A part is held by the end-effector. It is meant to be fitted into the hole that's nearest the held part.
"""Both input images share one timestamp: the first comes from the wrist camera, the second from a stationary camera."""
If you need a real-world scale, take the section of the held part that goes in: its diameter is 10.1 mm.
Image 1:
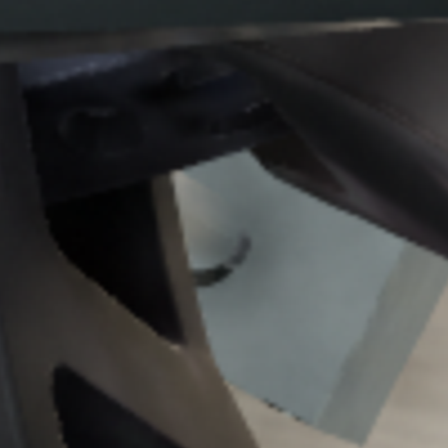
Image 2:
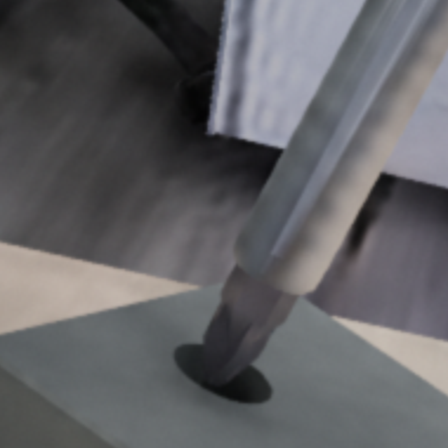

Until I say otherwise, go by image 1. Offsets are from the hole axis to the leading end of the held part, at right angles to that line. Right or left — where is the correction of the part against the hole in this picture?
Left
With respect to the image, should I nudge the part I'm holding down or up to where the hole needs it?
up
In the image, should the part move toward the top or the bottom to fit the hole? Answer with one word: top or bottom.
top
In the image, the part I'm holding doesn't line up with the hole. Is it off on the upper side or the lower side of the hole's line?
lower
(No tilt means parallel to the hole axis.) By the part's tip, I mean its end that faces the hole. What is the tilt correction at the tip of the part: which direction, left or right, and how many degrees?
Left, 5°
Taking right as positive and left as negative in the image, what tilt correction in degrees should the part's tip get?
-5°
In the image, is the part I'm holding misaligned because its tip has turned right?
Yes
